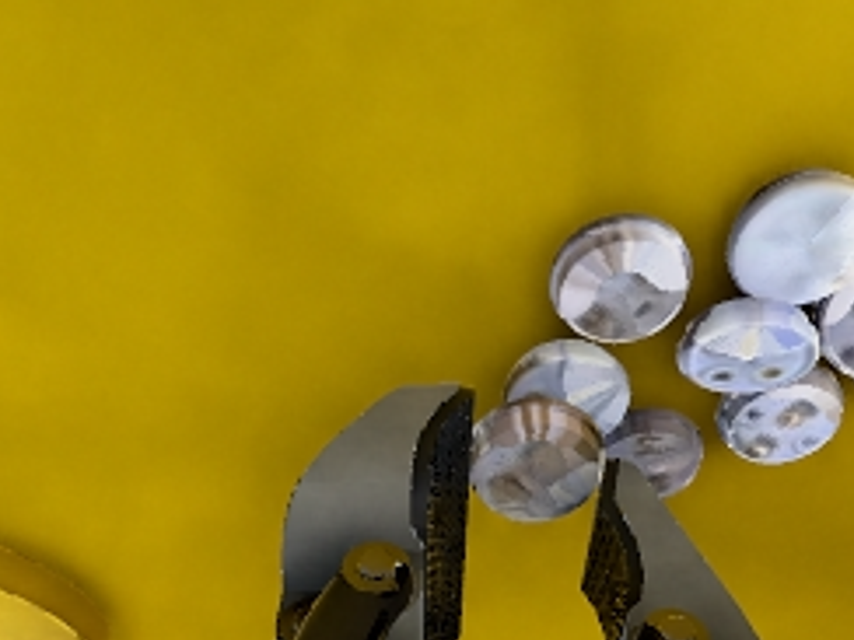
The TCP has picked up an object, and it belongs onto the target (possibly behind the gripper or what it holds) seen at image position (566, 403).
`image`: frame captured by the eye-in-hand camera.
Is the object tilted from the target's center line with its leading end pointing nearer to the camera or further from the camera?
Further
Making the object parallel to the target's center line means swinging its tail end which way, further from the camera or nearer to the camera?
Further
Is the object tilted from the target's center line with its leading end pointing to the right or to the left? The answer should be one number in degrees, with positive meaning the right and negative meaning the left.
-1
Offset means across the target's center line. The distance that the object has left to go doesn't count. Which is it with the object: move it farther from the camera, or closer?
Move it farther from the camera, 6.0 mm.
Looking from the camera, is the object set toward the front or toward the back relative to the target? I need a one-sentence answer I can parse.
It is set toward the front.
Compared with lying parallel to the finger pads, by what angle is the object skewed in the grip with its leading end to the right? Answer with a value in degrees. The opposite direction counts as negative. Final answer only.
-7
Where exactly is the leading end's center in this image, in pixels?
[533, 452]
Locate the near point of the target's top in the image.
[561, 355]
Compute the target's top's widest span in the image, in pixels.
128 px
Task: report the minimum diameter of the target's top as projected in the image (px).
91 px
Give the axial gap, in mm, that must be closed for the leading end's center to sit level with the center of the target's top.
18.0 mm
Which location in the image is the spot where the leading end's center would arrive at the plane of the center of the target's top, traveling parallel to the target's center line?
[527, 387]
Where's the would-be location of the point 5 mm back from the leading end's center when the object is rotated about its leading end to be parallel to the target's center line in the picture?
[535, 472]
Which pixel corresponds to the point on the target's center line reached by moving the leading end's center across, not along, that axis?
[575, 469]
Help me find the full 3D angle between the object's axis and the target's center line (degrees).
9°
